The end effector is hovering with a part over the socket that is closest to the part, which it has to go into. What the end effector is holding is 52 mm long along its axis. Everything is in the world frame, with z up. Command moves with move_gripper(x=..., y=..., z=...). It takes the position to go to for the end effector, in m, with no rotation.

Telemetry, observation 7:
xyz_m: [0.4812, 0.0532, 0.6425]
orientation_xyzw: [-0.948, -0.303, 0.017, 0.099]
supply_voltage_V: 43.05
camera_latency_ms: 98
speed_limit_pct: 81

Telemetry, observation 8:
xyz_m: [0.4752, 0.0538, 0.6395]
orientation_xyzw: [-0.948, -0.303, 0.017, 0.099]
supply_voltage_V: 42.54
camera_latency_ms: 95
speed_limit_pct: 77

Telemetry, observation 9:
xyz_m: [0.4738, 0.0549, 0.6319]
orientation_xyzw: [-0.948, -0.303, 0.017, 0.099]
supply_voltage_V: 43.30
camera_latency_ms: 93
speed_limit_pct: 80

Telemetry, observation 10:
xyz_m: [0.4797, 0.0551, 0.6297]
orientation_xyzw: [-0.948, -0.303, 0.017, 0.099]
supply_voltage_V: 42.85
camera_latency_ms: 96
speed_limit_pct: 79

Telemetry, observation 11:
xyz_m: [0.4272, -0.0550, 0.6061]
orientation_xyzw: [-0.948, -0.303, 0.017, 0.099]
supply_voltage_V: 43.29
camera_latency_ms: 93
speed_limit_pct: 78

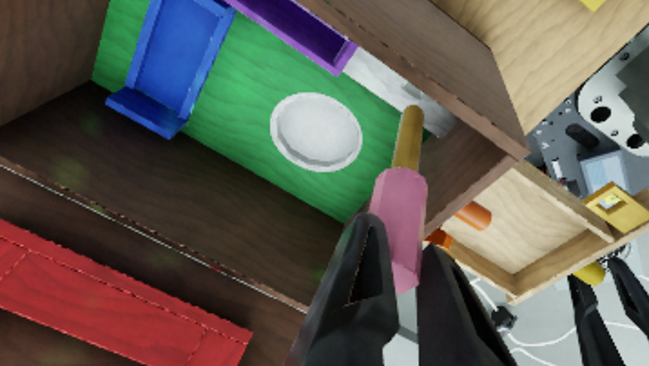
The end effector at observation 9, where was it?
[0.4738, 0.0549, 0.6319]

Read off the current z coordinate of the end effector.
0.6061 m

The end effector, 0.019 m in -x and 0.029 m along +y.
move_gripper(x=0.4082, y=-0.0260, z=0.6061)
